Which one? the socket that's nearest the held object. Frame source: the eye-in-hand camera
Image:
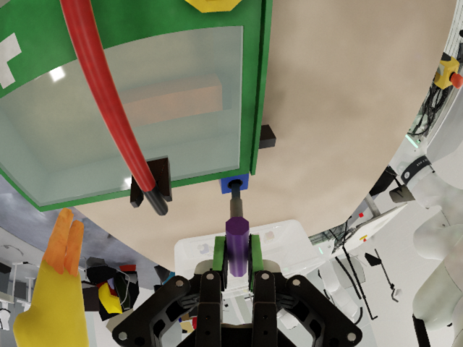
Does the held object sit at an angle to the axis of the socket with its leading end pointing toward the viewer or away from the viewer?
Away

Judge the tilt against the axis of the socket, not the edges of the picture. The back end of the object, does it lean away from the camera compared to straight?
No
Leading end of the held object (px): (235, 185)
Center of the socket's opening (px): (235, 184)
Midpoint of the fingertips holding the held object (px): (238, 243)
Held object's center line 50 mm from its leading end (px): (237, 226)
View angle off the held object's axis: 42.9 deg
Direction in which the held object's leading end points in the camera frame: [-0.01, -0.64, 0.77]
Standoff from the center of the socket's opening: 1.9 mm
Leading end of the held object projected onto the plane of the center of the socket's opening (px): (235, 184)
